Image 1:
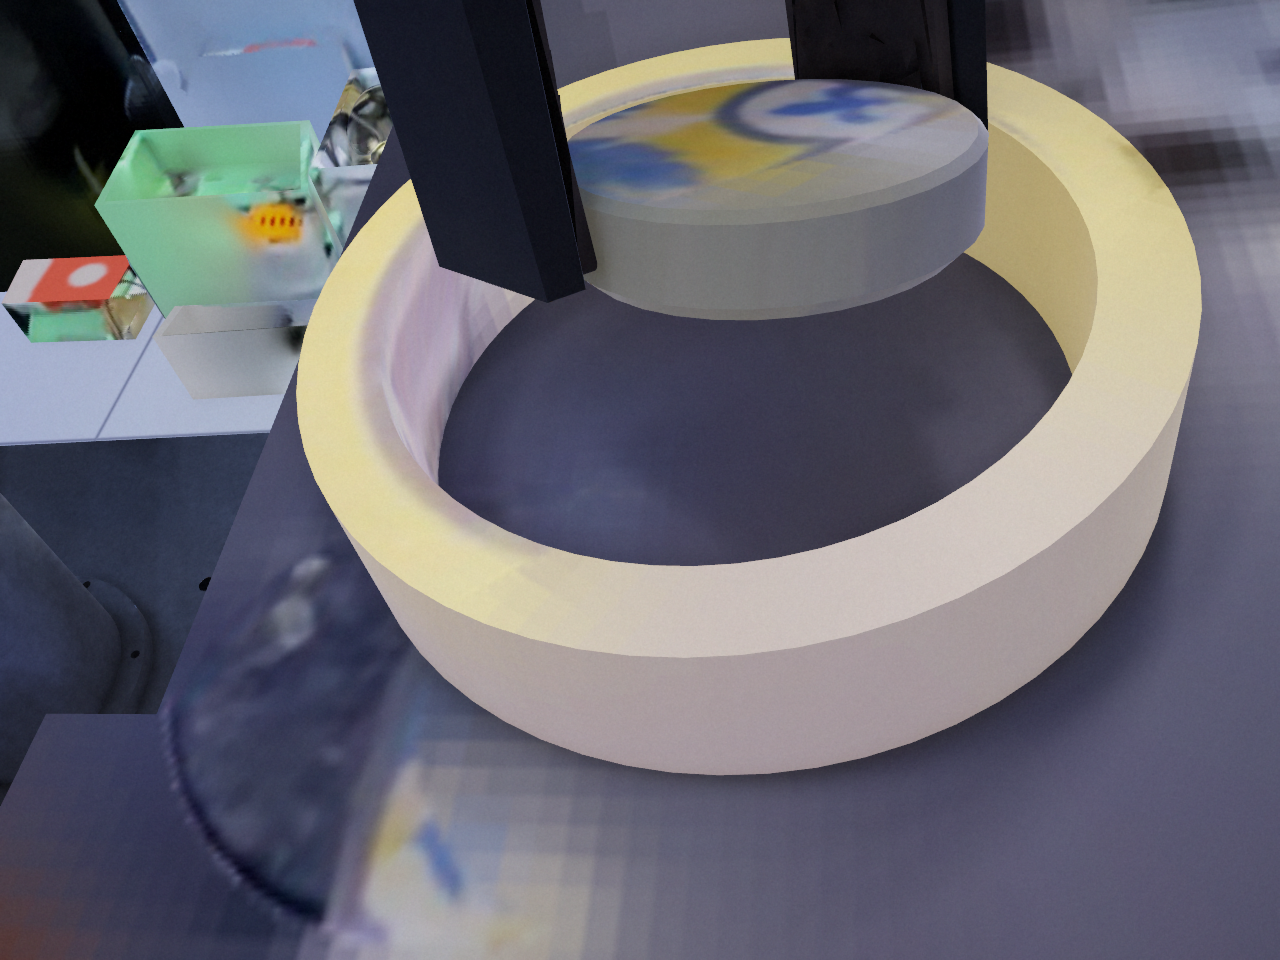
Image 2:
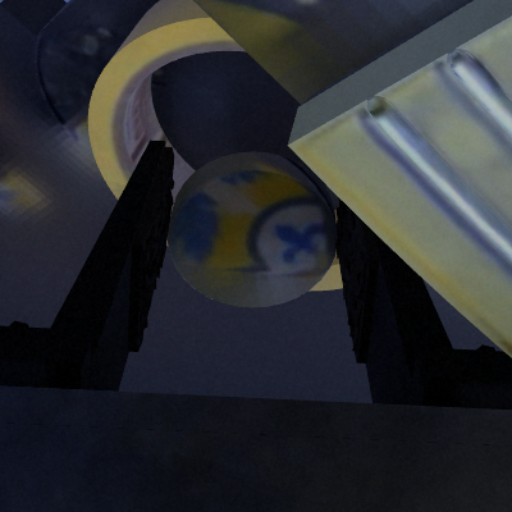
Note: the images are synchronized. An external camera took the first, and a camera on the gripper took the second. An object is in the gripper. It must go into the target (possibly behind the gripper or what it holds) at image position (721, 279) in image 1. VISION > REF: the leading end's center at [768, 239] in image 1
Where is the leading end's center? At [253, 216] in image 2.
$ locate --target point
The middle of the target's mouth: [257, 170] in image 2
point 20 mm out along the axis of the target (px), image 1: [695, 130]
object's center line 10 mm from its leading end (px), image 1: [764, 145]
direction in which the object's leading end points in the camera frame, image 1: [0.10, 0.84, 0.53]
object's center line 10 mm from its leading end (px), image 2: [252, 241]
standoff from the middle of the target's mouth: 9.0 mm
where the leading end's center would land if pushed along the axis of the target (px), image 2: [262, 191]
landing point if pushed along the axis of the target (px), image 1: [777, 302]

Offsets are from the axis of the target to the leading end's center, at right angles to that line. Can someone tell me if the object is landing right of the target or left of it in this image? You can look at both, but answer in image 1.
It's landing right of it.

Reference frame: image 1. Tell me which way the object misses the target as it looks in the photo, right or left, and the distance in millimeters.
Right, 5.8 millimeters

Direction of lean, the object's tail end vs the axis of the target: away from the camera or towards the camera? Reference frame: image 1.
away

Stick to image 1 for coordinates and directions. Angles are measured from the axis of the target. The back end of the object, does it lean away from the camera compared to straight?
Yes

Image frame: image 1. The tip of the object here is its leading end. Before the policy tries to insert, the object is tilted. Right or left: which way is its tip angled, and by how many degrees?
Left, 4.6 degrees

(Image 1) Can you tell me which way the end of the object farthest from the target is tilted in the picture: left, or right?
Right

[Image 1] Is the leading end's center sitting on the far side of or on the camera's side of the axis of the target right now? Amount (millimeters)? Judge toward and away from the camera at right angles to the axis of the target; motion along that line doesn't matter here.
camera's side, 5.6 mm

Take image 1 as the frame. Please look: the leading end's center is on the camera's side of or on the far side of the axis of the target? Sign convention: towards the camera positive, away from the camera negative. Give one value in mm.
5.6

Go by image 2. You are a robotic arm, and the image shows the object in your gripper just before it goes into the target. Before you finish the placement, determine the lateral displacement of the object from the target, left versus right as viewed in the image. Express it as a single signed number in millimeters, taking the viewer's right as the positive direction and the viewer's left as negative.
+3.2 mm

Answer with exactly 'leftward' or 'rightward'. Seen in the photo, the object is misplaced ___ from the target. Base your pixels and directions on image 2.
rightward
